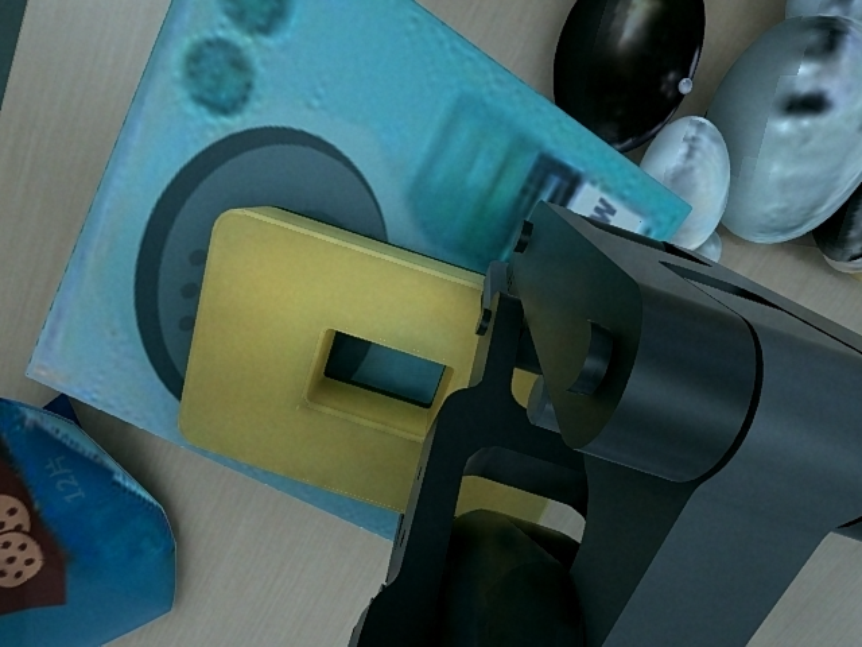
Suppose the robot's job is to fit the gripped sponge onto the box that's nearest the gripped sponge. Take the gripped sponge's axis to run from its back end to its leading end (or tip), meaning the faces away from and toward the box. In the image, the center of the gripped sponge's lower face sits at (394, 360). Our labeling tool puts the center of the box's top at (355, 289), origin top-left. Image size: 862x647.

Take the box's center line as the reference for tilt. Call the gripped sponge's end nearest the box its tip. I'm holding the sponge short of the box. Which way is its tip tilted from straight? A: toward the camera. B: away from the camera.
B
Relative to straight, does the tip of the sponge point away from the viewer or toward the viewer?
away
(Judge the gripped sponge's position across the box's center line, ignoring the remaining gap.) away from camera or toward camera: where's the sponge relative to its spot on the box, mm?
away from camera, 17.9 mm
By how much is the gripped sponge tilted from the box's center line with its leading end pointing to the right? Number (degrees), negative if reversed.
+6
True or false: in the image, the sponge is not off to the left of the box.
True
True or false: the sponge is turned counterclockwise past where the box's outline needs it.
True
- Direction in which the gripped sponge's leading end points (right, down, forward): [0.03, -0.27, 0.96]
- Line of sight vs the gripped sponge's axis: 21°
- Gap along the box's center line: 9.3 mm
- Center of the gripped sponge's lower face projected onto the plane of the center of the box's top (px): (394, 349)
